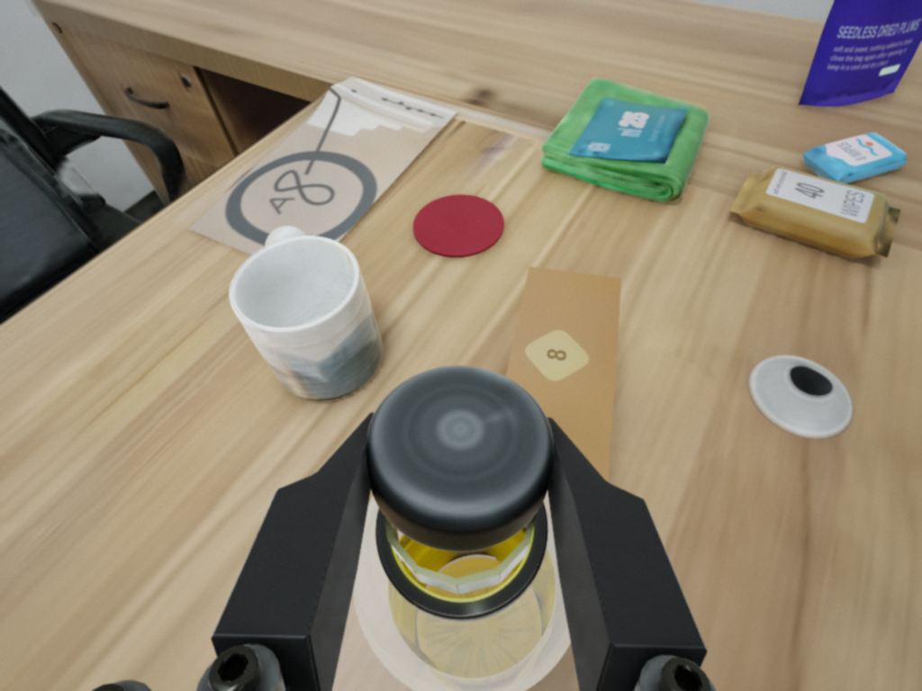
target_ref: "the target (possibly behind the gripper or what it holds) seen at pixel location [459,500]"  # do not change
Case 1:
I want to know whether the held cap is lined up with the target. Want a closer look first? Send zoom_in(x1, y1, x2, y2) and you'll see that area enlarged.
zoom_in(260, 311, 640, 691)
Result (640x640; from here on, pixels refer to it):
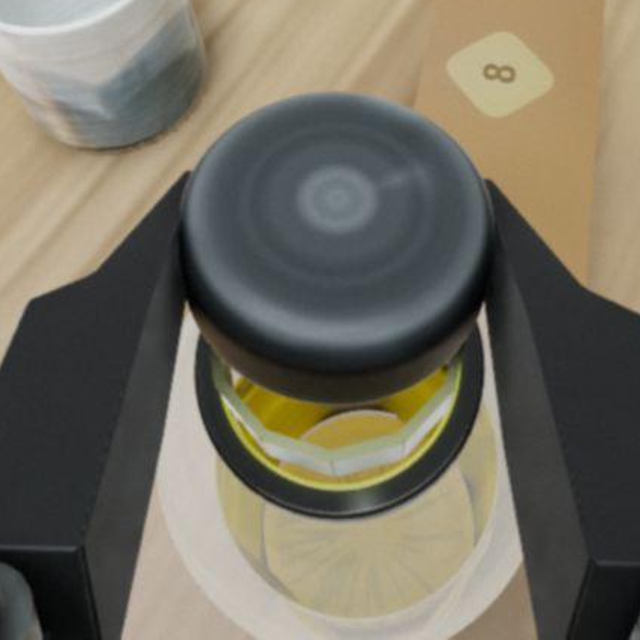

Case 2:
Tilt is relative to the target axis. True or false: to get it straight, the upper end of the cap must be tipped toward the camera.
True

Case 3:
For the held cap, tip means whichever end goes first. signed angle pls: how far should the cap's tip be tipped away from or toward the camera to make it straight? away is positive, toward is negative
+7°

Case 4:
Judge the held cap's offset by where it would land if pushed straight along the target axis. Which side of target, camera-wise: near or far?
Far.

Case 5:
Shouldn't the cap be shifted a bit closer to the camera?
Yes

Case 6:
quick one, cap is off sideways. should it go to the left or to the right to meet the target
to the left
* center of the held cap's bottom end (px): (335, 254)
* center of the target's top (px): (336, 318)
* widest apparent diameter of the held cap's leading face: 304 px
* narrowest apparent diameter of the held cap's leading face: 270 px
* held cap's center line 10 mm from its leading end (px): (336, 213)
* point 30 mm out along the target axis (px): (322, 222)
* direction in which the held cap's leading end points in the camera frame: [-0.02, 0.69, 0.72]
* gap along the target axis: 3 mm
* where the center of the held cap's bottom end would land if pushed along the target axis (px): (336, 263)
